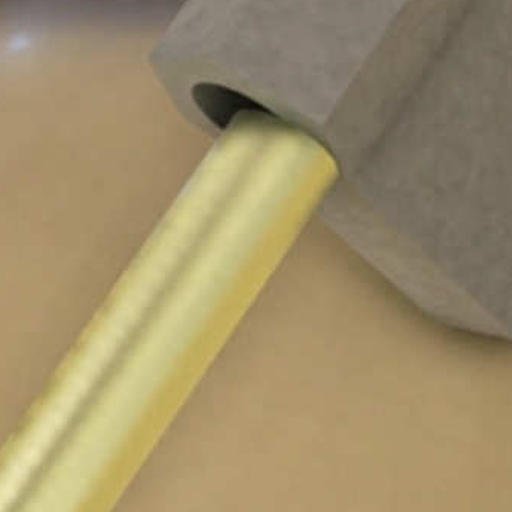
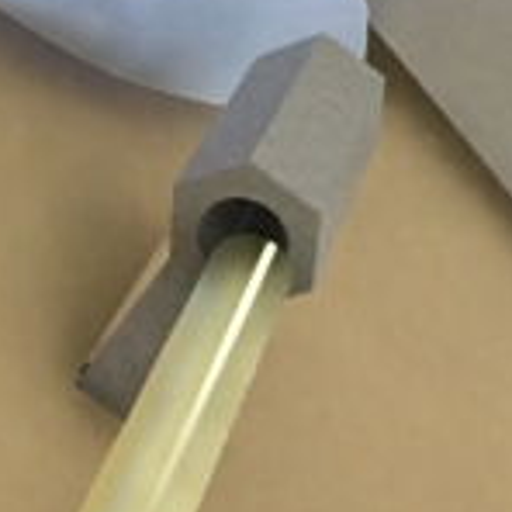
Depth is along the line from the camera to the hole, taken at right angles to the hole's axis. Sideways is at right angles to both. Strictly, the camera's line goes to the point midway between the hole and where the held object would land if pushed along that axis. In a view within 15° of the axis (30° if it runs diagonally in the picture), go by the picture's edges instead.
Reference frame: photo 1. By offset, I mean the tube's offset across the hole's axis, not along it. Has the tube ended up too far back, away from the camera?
No

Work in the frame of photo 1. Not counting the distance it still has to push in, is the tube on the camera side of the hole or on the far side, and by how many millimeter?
On the camera side, 1.7 mm.

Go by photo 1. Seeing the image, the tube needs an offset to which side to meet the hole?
The left

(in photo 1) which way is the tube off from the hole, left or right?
right
